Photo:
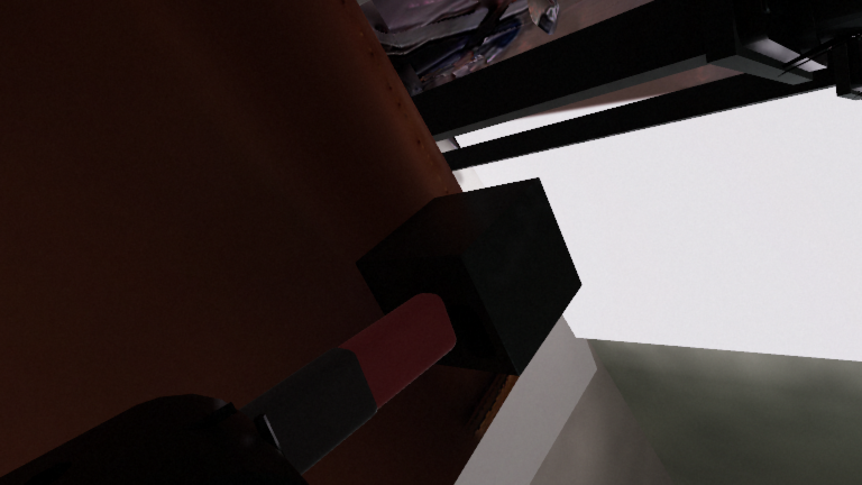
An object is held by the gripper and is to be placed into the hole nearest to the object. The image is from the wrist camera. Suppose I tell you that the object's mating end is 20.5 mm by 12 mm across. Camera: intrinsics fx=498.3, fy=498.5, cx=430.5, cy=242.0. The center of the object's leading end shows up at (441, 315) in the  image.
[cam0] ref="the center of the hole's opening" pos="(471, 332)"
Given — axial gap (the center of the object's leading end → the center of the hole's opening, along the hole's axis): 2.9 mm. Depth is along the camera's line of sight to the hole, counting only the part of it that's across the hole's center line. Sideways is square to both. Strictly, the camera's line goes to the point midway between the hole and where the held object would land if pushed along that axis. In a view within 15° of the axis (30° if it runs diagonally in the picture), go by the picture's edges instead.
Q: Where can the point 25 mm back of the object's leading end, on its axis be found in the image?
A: (385, 358)

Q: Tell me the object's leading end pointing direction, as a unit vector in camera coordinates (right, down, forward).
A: [0.67, -0.41, 0.62]

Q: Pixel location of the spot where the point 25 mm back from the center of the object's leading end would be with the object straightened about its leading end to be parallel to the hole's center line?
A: (393, 368)

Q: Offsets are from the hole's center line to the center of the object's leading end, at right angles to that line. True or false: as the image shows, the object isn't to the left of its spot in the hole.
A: False

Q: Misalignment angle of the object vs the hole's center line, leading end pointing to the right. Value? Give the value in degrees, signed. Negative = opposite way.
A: +8

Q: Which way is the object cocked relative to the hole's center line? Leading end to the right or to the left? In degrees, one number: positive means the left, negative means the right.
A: -8

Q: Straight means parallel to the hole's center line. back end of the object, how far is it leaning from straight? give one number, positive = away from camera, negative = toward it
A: -2°

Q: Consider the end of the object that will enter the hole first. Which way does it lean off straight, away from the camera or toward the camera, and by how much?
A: Away from the camera, 2°
